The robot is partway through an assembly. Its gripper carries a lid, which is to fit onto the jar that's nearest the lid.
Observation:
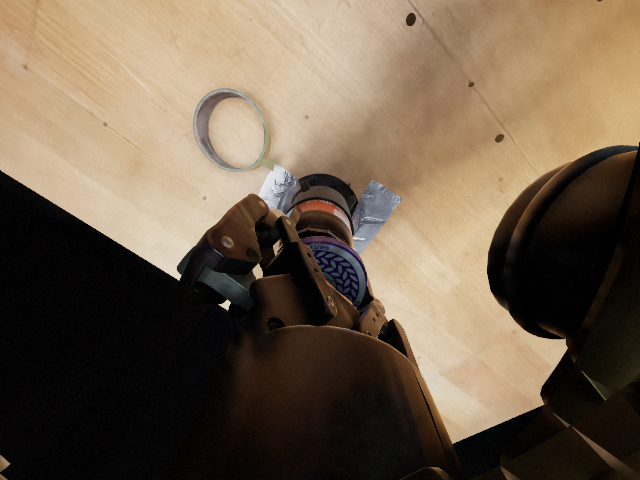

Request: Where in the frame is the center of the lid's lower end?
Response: (317, 281)

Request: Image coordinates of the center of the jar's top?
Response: (313, 265)

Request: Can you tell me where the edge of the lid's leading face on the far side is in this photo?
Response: (313, 320)

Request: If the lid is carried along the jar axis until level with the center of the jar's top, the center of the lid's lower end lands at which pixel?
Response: (319, 262)

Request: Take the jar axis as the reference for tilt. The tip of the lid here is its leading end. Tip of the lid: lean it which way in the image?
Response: Right

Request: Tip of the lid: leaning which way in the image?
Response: Left

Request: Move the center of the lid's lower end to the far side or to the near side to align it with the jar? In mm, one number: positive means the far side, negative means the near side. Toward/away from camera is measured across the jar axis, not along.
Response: 3.0
